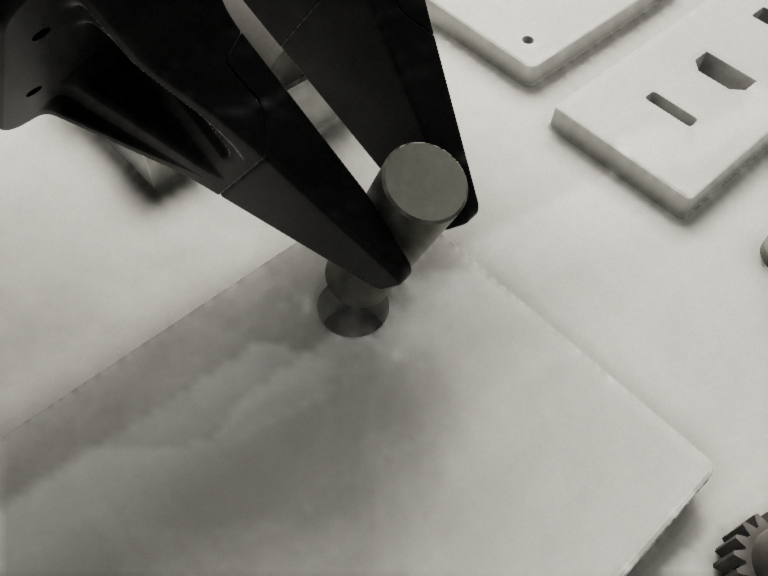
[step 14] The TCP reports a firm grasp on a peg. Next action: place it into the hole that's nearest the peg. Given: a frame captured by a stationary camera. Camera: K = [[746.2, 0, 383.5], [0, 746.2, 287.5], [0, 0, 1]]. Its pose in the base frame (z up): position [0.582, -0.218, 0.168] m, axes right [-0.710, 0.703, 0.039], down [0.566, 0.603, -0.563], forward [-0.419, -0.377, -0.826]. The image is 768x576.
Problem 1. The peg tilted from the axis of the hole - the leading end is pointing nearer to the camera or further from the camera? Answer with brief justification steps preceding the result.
Leading end at (358, 276)
30 mm back along its center line: (394, 225)
If it were straight, that would be at (359, 190)
The difference has a component of 28.3 px nearer to the camera
At about 3.81 px/mm, that's 28.3 / 3.81 = 7.4 mm
Its upper end leans asin(7.4 / 30) = 14° that way, so its leading end points further from the camera
=> Further
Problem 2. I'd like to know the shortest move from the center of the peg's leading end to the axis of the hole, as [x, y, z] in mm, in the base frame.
[4.8, 3.4, 0.0]
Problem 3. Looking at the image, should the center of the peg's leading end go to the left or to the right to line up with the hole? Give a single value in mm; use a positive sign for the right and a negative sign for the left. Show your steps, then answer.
Leading end at (358, 276), hole at (353, 306)
Gap along the axis ≈ 4.3 mm
Pushed straight in, it lands at (357, 286)
Its miss has a component of 4.6 px to the right
Scale that way ≈ 4.2 px/mm
Offset = 4.6 / 4.2 = 1.1 mm
=> -1.1
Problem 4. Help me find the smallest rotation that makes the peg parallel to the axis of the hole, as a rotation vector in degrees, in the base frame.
[20, 0, 0]
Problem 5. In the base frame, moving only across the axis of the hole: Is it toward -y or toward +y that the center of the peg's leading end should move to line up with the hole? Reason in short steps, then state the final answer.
Move to the right ≈ -1.1 mm, along [-0.72, 0.70, 0.00]
Move further from the camera ≈ -5.7 mm, along [-0.70, -0.72, 0.00]
y: -1.1 × 0.7 + -5.7 × -0.72 = 3.3 mm
=> +y
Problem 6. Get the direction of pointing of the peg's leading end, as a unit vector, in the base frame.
[0.00, -0.34, -0.94]
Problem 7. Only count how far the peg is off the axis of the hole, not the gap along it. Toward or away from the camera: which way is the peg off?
Away from the camera
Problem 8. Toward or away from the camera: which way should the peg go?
Toward the camera
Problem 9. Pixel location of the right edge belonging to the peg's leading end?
(390, 279)
